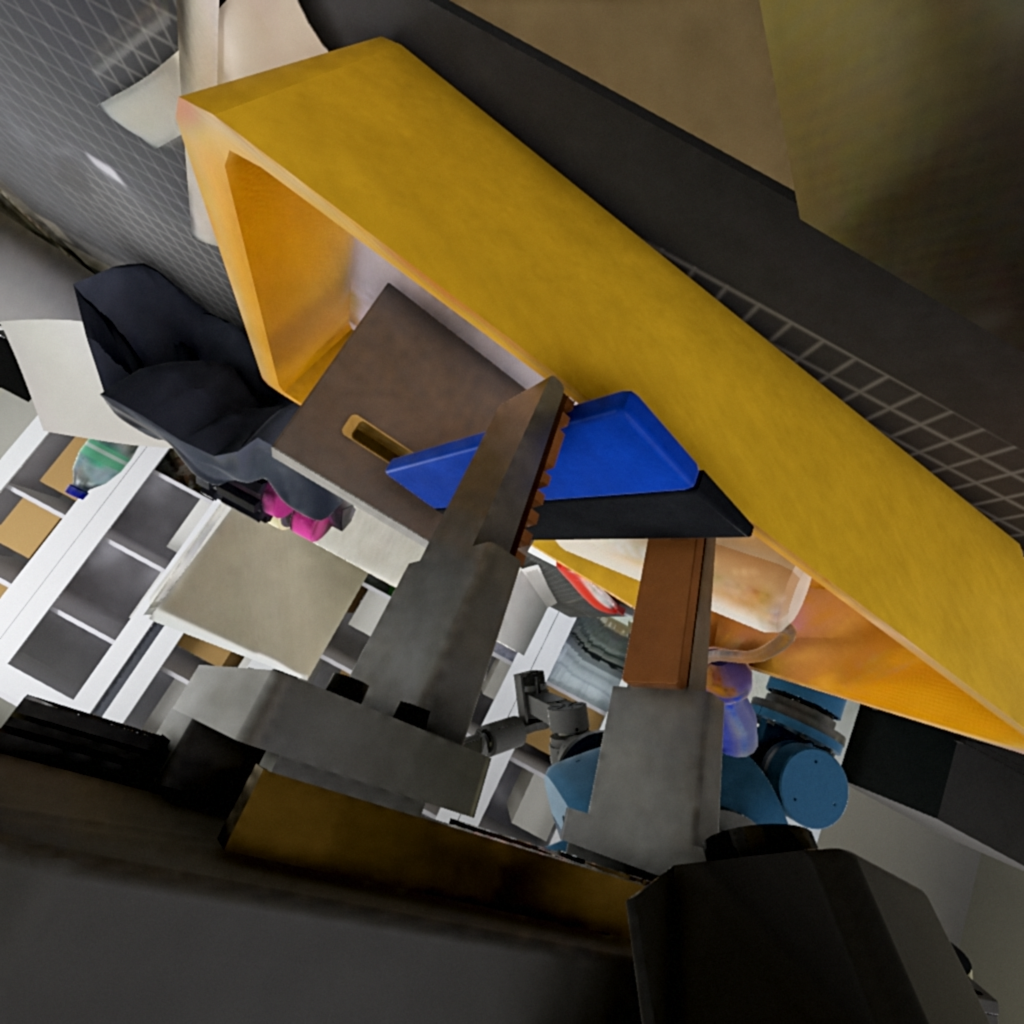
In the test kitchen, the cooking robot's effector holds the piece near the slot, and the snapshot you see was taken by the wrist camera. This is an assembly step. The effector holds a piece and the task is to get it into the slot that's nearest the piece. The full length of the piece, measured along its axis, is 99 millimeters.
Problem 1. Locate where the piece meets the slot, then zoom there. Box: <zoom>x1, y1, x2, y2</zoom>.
<zoom>260, 350, 800, 890</zoom>
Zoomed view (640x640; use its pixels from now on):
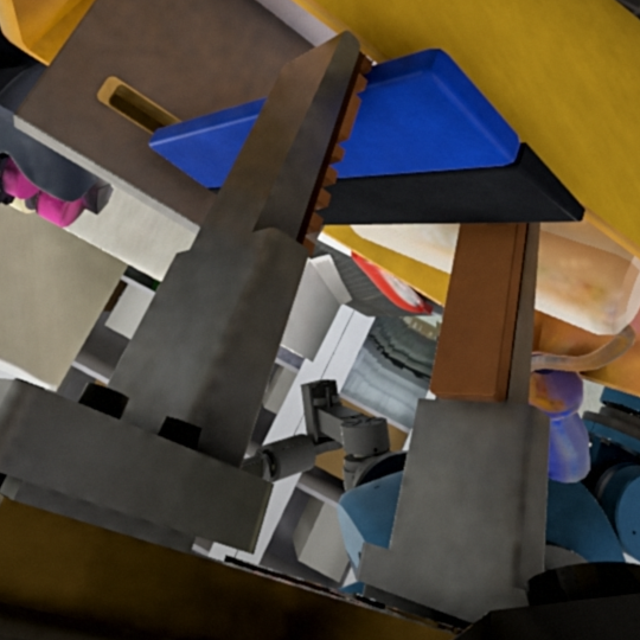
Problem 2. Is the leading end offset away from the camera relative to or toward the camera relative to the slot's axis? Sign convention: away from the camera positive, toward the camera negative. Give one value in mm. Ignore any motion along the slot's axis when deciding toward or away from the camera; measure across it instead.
1.6
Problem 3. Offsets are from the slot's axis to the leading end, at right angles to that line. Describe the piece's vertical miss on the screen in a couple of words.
Too far down
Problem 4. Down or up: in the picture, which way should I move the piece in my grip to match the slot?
up
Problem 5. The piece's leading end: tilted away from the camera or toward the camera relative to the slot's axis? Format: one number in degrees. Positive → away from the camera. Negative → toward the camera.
-14
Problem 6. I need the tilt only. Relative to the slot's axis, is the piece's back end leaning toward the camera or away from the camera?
away
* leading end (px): [214, 184]
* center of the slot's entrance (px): [185, 139]
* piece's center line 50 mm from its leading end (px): [328, 173]
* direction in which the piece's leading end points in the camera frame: [-0.62, 0.04, 0.78]
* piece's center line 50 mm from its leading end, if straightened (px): [281, 174]
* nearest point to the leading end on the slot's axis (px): [194, 135]
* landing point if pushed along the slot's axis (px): [204, 185]
